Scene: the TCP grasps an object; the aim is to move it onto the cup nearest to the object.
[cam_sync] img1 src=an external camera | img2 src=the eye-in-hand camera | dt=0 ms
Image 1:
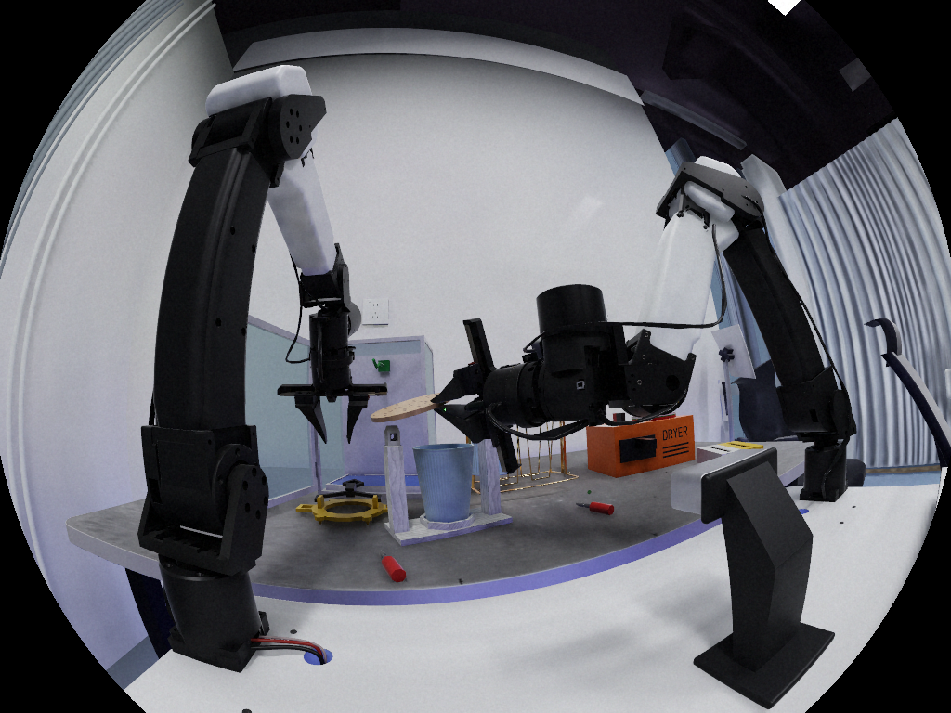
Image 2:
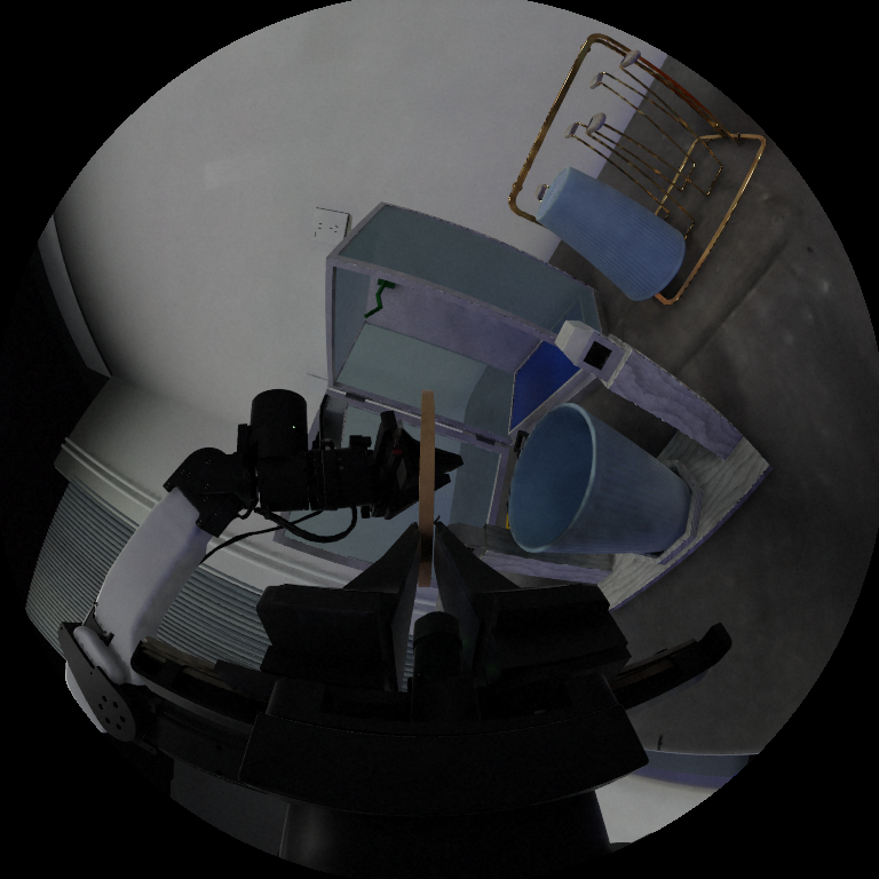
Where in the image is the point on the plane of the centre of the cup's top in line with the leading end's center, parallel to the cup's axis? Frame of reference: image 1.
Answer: (414, 447)
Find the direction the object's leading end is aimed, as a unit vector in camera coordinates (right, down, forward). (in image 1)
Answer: [0.26, 0.96, 0.05]
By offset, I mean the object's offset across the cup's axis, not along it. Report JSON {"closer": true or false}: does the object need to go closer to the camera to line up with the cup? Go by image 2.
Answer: {"closer": true}
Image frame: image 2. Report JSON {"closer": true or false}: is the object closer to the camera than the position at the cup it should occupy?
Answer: {"closer": false}
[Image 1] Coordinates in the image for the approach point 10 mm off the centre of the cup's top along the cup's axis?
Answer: (442, 438)
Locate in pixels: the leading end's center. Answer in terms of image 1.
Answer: (412, 408)
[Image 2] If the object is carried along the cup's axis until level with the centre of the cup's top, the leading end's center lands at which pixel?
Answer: (509, 510)
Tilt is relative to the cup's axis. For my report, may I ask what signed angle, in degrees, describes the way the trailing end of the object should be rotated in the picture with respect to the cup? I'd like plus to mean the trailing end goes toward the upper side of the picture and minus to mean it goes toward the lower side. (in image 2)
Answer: +16°
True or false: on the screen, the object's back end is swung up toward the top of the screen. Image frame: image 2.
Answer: False
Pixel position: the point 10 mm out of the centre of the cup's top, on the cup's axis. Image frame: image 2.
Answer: (528, 470)
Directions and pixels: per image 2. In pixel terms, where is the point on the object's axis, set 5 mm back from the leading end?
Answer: (421, 488)
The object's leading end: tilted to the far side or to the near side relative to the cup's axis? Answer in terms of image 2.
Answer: Near side
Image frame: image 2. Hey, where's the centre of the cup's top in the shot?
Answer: (544, 475)
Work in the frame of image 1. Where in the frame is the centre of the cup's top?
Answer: (443, 446)
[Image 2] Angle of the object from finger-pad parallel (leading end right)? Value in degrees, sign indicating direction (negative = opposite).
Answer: 90
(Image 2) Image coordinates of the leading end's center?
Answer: (429, 488)
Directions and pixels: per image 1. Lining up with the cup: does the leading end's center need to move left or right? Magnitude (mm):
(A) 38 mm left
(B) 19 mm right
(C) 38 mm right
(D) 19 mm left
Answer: C
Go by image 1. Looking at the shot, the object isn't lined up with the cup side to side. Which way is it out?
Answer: Left
